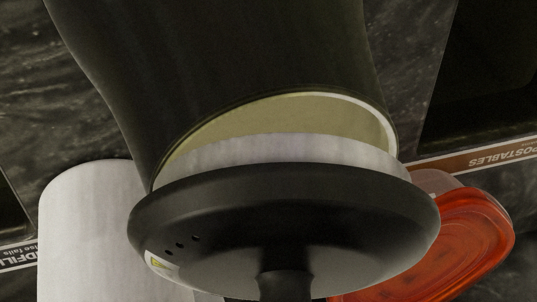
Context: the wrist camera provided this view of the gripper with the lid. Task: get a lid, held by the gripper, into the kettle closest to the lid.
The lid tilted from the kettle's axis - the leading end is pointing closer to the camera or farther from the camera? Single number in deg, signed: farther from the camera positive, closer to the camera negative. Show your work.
If it were straight, the lid would be seen about 55° from end-on
It's seen about 66° from end-on
Its tail end leans 66 - 55 = 11° farther from the camera, so its leading end points closer to the camera
Final answer: -11
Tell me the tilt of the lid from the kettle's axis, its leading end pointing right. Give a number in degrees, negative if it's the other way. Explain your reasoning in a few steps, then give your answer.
Leading end at (281, 195)
20 mm back along its center line: (284, 267)
If it were straight, that would be at (303, 257)
The difference has a component of 21.4 px left
At about 3.97 px/mm, that's 21.4 / 3.97 = 5.4 mm
Its tail end leans asin(5.4 / 20) = 16° that way, so its leading end points right
Final answer: 16
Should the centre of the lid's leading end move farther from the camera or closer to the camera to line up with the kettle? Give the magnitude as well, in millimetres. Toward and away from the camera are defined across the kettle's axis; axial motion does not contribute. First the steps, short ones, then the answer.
Leading end at (281, 195), kettle at (278, 186)
Gap along the axis ≈ 17.3 mm
Pushed straight in, it lands at (266, 149)
Its miss has a component of 39.0 px closer to the camera
Scale that way ≈ 2.03 px/mm
Offset = 39.0 / 2.03 = 19.2 mm
Final answer: 19.2 mm farther
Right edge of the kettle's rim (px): (392, 147)
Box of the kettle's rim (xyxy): [160, 97, 392, 254]
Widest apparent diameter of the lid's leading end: 258 px
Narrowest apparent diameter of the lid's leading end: 108 px
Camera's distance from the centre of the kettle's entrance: 17.9 cm
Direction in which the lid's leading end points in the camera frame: [-0.02, -0.88, 0.48]
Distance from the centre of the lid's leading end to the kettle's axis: 19.2 mm
